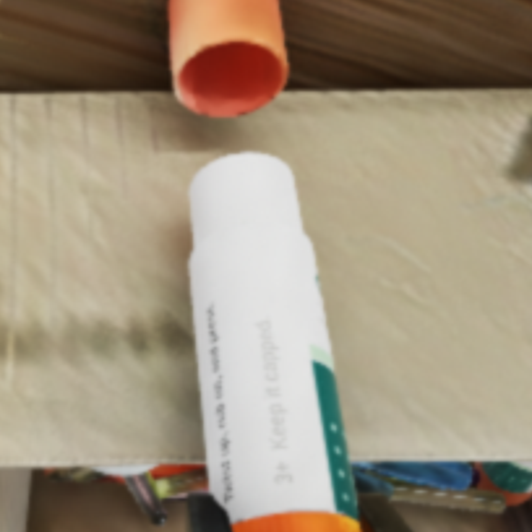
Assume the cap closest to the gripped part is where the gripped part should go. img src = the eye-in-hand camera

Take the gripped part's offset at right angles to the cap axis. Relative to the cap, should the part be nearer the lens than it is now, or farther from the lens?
Nearer

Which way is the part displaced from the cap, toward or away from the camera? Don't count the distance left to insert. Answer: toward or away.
away

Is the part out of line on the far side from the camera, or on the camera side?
On the far side from the camera, 7.4 mm.

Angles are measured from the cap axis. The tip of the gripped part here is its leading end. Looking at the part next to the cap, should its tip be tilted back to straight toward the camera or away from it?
Its tip should be tilted back toward the camera.

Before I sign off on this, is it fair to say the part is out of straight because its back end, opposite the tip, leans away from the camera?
No

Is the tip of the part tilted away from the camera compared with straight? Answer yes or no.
yes
